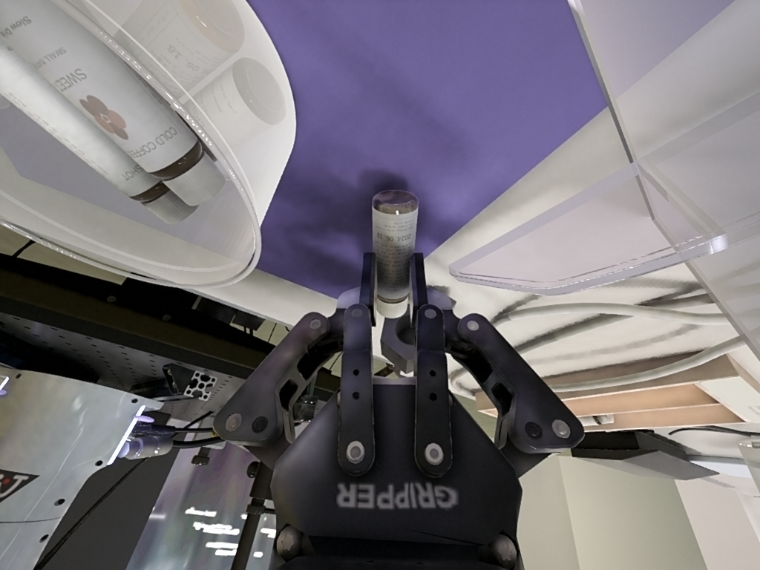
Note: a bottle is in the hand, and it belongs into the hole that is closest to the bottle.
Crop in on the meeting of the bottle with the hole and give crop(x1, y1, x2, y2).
crop(250, 170, 480, 400)
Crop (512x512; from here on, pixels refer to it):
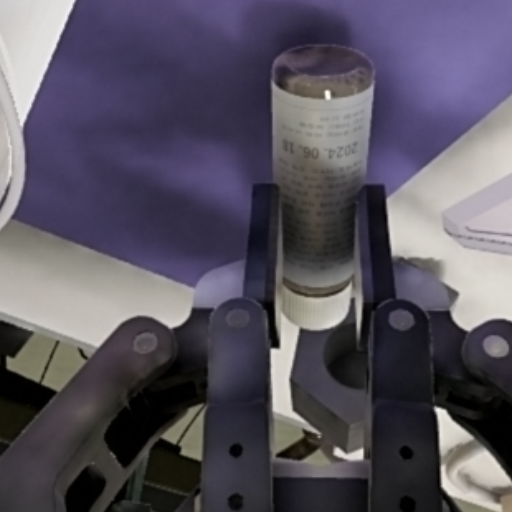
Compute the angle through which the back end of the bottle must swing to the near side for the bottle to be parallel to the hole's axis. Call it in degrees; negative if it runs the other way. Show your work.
Leading end at [314, 306]
50 mm back along its center line: [319, 165]
If it were straight, that would be at [312, 203]
The difference has a component of 43.5 px to the far side
At about 3.06 px/mm, that's 43.5 / 3.06 = 14.2 mm
Its back end leans asin(14.2 / 50) = 16° that way, so its leading end points to the near side
=> +16
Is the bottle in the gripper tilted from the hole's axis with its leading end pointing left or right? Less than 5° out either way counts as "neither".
neither
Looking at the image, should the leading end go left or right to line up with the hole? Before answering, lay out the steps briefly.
Leading end at [314, 306], hole at [359, 354]
Gap along the axis ≈ 26.4 mm
Pushed straight in, it lands at [315, 345]
Its miss has a component of 44.6 px left
Scale that way ≈ 2.96 px/mm
Offset = 44.6 / 2.96 = 15.1 mm
=> right
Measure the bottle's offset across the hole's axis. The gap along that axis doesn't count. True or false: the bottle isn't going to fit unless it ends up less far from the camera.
True
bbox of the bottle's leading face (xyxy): [280, 283, 348, 331]
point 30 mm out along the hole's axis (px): [364, 311]
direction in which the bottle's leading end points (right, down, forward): [0.00, 0.78, 0.63]
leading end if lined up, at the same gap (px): [363, 316]
